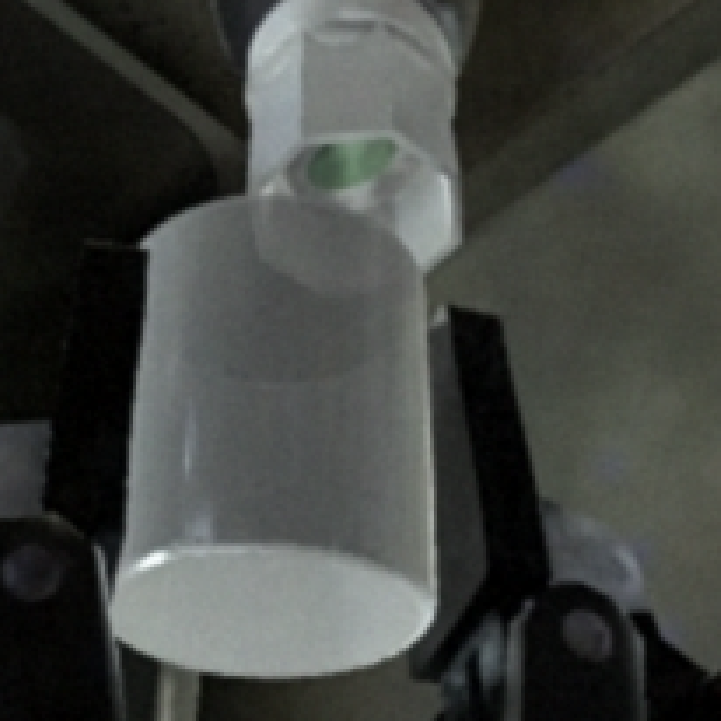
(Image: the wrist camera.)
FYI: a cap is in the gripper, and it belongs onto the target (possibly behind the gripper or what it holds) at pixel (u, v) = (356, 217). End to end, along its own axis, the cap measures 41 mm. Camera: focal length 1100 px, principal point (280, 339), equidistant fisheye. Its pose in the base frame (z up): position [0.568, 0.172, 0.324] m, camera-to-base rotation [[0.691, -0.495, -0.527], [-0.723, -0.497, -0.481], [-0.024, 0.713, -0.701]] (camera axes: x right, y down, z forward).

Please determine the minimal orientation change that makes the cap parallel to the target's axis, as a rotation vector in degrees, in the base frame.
[-5, 5, 0]
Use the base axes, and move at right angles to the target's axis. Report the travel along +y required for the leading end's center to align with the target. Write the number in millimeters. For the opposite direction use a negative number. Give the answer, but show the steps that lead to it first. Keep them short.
Move right ≈ 10.3 mm, along [0.71, -0.71, 0.00]
Move to the far side ≈ 3.2 mm, along [-0.71, -0.71, 0.00]
y: 10.3 × -0.71 + 3.2 × -0.71 = -9.6 mm
=> -9.6
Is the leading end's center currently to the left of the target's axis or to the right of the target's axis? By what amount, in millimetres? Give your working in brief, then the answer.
Leading end at (274, 300), target at (356, 217)
Gap along the axis ≈ 19.5 mm
Pushed straight on, it lands at (278, 198)
Its miss has a component of 77.9 px left
Scale that way ≈ 7.54 px/mm
Offset = 77.9 / 7.54 = 10.3 mm
=> 10.3 mm left
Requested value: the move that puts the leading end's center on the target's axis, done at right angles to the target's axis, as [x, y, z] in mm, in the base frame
[5.1, -9.5, 0.0]
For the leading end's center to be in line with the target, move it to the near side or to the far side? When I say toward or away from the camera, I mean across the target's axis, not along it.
far side
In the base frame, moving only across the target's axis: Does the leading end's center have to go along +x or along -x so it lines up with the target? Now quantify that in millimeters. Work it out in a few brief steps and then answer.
Move right ≈ 10.3 mm, along [0.71, -0.71, 0.00]
Move to the far side ≈ 3.2 mm, along [-0.71, -0.71, 0.00]
x: 10.3 × 0.71 + 3.2 × -0.71 = 5.0 mm
=> 5.0 mm +x
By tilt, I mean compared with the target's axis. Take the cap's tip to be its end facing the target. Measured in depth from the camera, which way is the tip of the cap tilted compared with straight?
Toward the camera
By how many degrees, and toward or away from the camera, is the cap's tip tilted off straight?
7 degrees, toward the camera.
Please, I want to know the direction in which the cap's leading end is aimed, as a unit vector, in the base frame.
[0.08, 0.09, -0.99]
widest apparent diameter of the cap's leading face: 300 px
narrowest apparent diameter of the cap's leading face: 193 px
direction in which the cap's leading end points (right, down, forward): [0.02, -0.79, 0.61]
